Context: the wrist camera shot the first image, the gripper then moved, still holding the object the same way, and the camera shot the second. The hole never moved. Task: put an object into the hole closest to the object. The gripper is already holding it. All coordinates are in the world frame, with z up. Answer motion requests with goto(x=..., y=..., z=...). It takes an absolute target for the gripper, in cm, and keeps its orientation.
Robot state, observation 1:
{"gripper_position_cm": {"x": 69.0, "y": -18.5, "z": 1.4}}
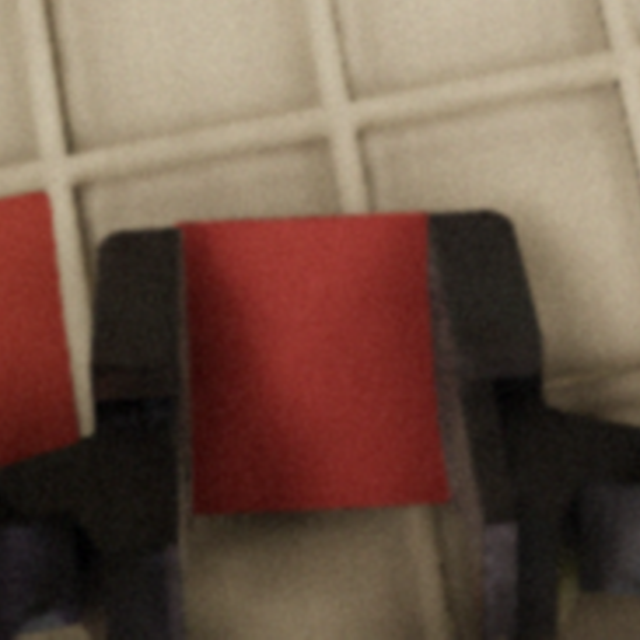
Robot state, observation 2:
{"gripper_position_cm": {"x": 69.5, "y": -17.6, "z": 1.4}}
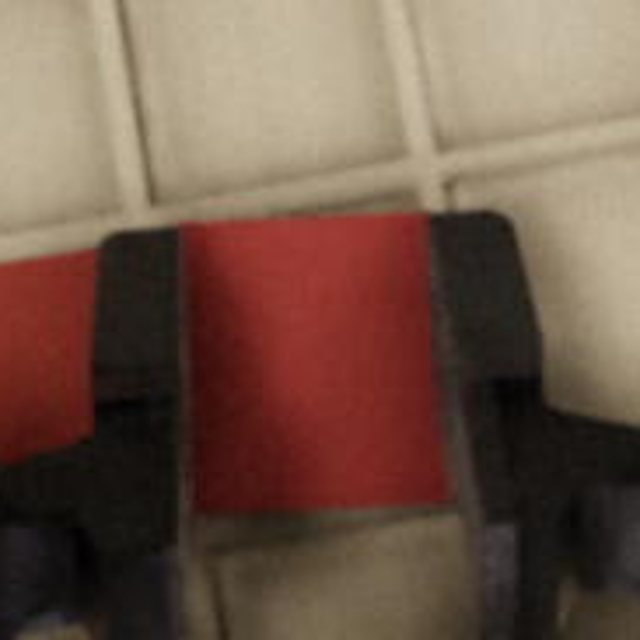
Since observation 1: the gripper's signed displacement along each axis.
{"x": 0.5, "y": 0.9, "z": 0.0}
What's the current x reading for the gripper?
69.5
